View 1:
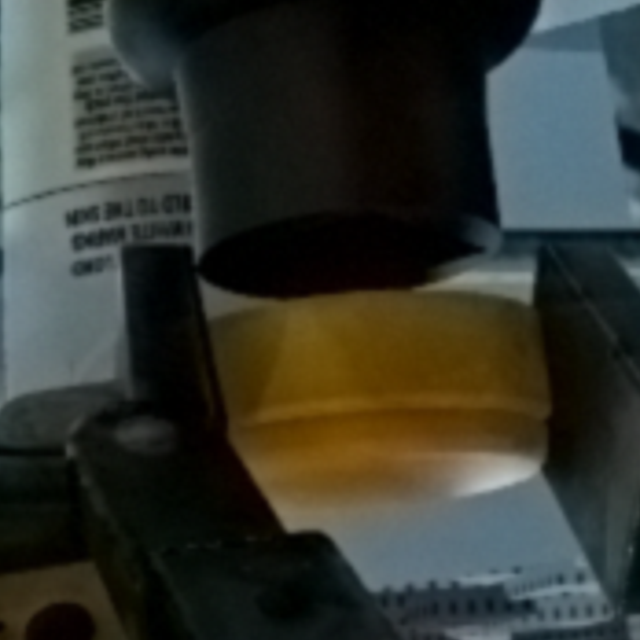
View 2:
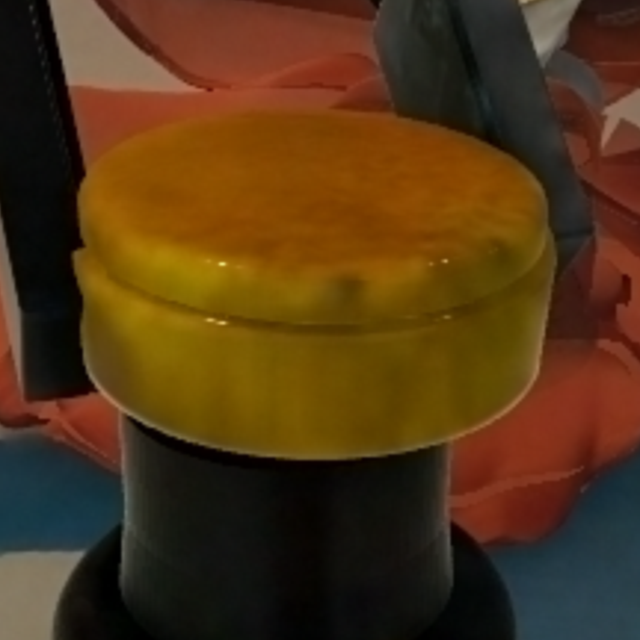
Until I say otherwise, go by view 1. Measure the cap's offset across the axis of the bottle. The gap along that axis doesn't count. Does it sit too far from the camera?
Yes.
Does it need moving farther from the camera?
No.
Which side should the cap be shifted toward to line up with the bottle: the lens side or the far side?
the lens side
